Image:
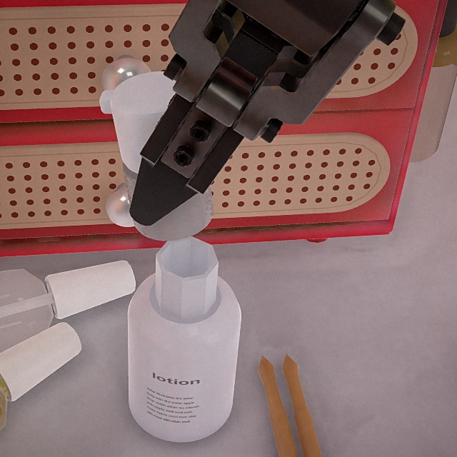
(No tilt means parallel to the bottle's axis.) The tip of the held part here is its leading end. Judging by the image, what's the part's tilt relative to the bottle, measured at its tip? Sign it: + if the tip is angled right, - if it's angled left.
10°
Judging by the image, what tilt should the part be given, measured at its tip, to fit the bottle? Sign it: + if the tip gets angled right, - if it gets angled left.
-10°
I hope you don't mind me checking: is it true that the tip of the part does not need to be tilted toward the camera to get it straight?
Yes
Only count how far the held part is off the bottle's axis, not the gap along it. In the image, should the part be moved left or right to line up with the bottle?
Right
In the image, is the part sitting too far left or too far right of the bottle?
Left
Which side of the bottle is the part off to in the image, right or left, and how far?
Left, 4.6 mm
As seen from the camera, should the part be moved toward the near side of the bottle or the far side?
far
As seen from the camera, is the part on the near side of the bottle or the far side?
near
